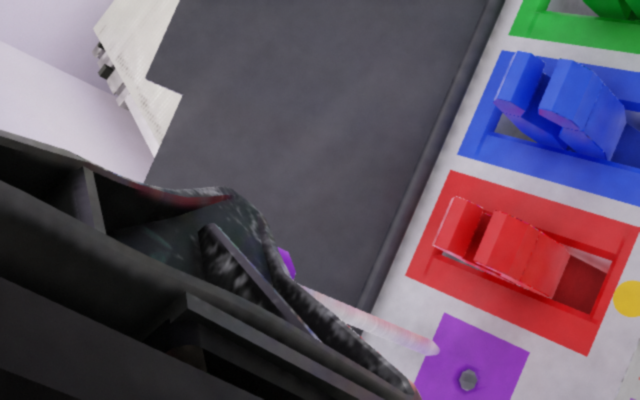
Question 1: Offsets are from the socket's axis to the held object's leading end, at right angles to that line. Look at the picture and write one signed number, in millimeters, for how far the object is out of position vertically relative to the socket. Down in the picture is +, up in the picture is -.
-6.2 mm
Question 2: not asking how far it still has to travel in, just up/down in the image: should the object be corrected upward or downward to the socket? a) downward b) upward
a
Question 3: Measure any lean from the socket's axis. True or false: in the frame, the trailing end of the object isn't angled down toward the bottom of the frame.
True
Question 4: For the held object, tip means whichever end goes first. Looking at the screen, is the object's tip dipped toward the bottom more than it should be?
Yes
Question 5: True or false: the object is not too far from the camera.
False
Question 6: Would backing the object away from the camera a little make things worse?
Yes
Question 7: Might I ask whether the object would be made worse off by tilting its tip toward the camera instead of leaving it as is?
Yes
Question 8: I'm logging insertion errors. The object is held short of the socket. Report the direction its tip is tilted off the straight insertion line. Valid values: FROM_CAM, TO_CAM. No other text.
TO_CAM
